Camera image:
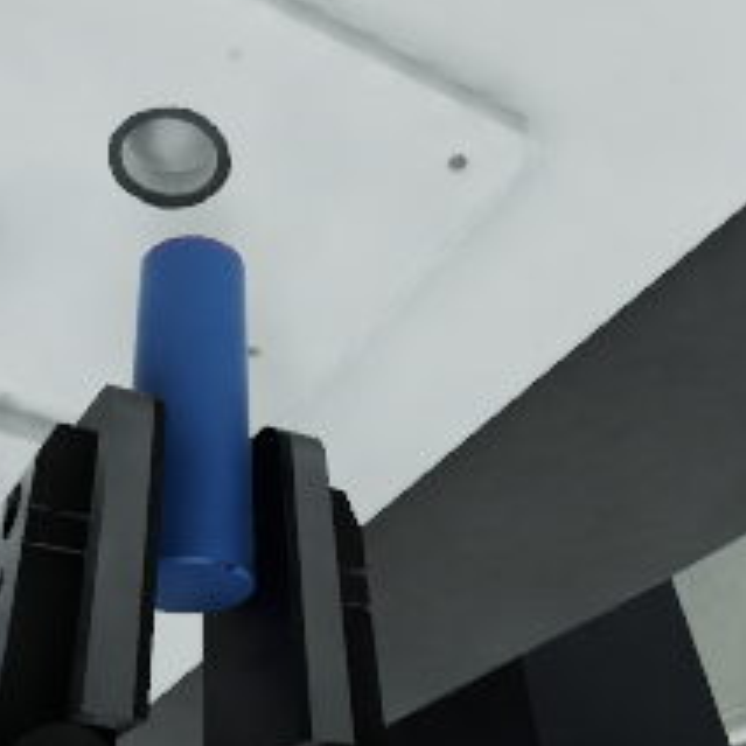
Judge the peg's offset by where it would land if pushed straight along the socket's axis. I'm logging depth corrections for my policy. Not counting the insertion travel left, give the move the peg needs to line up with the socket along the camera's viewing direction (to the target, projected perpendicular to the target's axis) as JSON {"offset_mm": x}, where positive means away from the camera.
{"offset_mm": 2.0}

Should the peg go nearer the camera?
No

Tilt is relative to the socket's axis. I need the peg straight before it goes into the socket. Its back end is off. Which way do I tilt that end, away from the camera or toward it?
Toward the camera.

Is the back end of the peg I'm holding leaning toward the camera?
No.

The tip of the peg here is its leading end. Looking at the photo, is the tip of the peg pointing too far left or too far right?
It's pointing too far left.

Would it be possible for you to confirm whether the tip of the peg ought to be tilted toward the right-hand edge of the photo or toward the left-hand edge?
It ought to be tilted toward the right-hand edge.

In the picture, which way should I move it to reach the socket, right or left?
left

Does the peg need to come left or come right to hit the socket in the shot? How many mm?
Left, 5.7 mm
